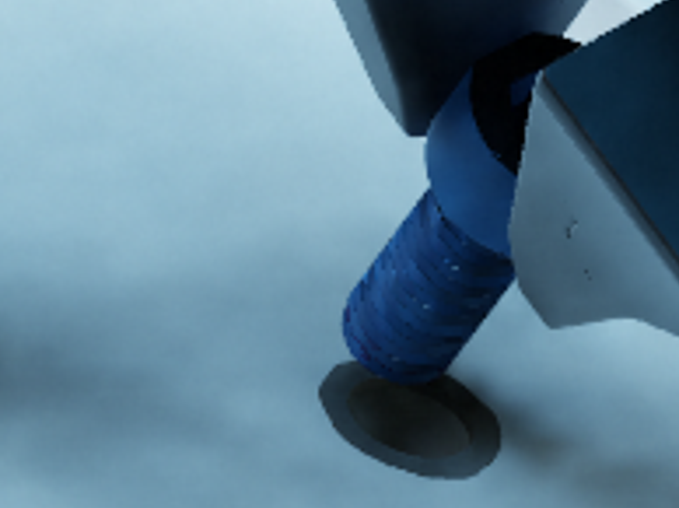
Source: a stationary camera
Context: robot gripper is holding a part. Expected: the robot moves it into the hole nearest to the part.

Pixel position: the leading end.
(397, 332)
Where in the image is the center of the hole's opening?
(410, 417)
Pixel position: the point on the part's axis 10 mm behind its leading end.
(454, 256)
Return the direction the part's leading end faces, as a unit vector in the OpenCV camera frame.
[-0.43, 0.49, 0.75]
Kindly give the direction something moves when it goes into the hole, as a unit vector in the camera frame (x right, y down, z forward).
[-0.32, 0.78, 0.53]
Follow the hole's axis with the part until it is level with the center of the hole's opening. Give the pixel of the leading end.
(383, 371)
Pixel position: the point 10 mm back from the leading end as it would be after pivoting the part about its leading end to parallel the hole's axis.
(440, 214)
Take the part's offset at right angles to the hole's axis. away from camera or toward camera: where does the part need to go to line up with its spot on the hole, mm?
toward camera, 4.1 mm
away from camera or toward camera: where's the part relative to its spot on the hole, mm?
away from camera, 4.1 mm
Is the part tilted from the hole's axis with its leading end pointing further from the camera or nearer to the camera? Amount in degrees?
19.1° further
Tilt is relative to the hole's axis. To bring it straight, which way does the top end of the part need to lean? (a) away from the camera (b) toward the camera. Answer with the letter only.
a
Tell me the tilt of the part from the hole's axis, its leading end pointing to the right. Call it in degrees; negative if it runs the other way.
-10.5
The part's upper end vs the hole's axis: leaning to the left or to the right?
Right
